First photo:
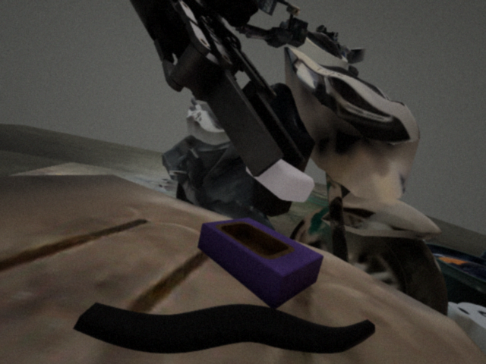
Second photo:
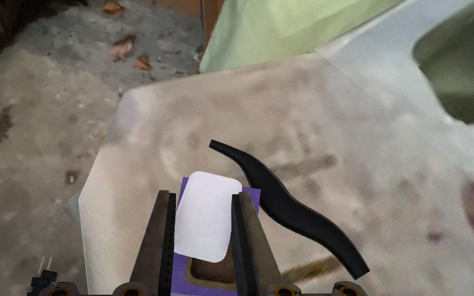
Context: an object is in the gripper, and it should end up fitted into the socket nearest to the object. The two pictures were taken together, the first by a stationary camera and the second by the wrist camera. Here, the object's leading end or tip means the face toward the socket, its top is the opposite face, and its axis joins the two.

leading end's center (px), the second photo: (206, 223)
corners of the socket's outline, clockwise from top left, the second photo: (201, 204), (247, 212), (238, 285), (188, 277)
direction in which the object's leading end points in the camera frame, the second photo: [-0.11, 0.66, 0.74]
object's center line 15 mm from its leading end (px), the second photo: (207, 205)
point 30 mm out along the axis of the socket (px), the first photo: (264, 192)
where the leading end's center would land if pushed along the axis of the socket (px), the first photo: (261, 235)
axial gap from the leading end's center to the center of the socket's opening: 33.8 mm

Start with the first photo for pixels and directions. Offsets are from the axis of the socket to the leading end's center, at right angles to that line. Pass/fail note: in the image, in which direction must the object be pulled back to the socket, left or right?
Left

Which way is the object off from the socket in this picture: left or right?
right
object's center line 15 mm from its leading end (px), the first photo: (283, 165)

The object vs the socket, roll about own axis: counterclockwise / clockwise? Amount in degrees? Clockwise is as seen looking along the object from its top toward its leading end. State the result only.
clockwise, 6°
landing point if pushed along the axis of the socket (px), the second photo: (203, 241)
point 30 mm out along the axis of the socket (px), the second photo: (223, 227)

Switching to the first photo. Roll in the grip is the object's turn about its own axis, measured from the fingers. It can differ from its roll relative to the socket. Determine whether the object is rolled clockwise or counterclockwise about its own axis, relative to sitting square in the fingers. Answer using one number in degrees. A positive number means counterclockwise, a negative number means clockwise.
-15
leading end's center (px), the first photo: (273, 186)
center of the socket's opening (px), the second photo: (219, 243)

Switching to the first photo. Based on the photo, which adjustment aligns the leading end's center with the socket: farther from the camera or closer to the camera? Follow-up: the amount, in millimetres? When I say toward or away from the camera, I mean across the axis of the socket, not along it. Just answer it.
closer, 7.1 mm
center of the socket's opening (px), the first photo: (253, 237)

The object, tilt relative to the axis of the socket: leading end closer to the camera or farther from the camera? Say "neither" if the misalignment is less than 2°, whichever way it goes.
farther

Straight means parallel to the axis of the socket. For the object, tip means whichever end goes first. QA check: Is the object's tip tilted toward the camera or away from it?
The tip is tilted 7° away from the camera.

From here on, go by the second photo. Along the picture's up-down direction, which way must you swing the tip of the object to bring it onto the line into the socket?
Upward

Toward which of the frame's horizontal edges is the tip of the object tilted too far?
Toward the bottom edge
